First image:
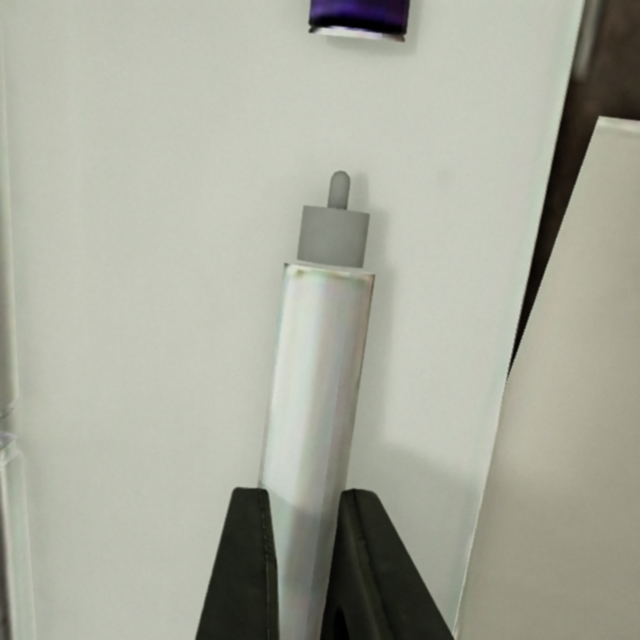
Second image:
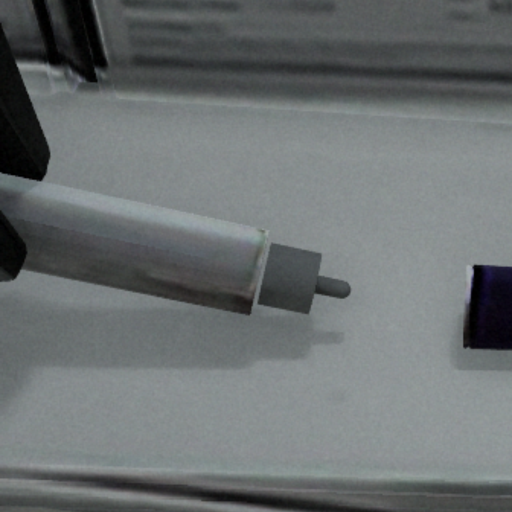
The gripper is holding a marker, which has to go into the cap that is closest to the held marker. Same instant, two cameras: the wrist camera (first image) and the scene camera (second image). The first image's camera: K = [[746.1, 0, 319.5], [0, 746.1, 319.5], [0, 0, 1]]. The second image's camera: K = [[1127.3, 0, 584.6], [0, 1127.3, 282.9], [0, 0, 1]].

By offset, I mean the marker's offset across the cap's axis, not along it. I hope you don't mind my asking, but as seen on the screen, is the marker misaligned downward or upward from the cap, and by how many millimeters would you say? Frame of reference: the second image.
Upward, 1.4 mm
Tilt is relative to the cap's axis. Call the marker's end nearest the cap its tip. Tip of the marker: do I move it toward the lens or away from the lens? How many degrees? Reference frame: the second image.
Toward the lens, 11.4°
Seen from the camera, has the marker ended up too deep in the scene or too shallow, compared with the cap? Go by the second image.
Too shallow
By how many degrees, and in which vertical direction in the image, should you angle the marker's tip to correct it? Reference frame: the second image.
9.3° up
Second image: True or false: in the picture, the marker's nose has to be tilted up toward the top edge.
True
